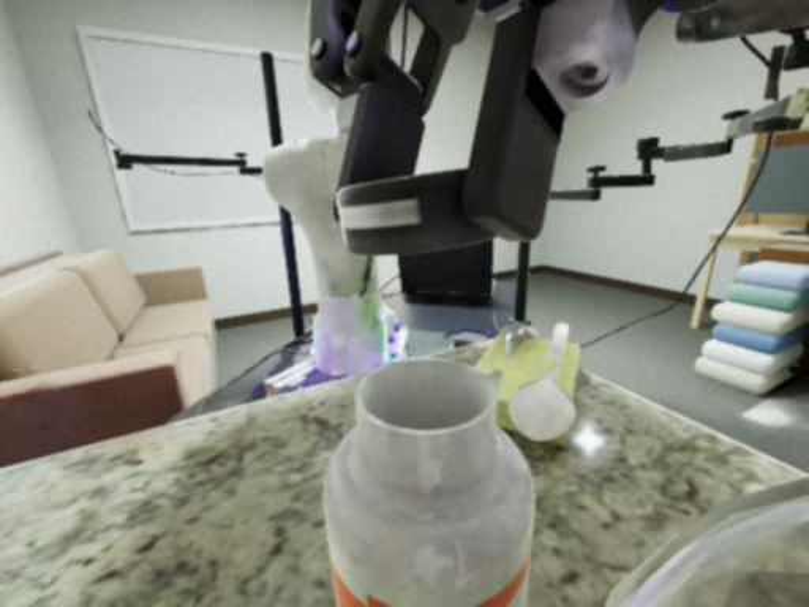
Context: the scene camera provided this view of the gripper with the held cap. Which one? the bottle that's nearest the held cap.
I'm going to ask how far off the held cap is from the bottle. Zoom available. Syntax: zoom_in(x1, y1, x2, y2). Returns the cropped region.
zoom_in(210, 160, 590, 540)
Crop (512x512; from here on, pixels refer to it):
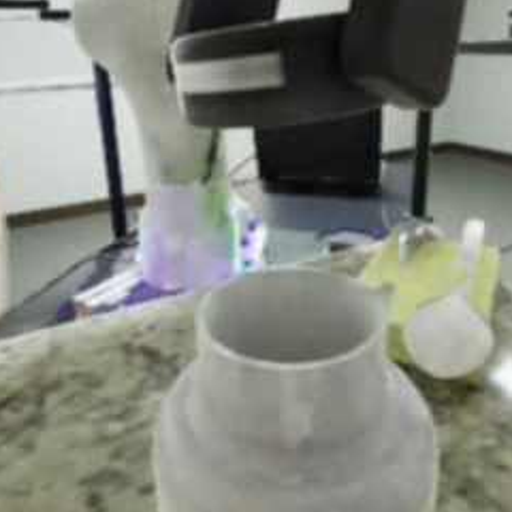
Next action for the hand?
Tilt the held cap's top 6° right, pivoting on its lower end. Move the held cap 19 mm to the near side. Then push it straight on.
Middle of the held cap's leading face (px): [291, 105]
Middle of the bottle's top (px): [289, 308]
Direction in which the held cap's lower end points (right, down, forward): [0.14, 0.94, 0.31]
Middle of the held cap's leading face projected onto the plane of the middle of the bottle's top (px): [293, 258]
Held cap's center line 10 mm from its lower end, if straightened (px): [290, 49]
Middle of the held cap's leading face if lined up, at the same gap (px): [285, 121]
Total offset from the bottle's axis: 19 mm
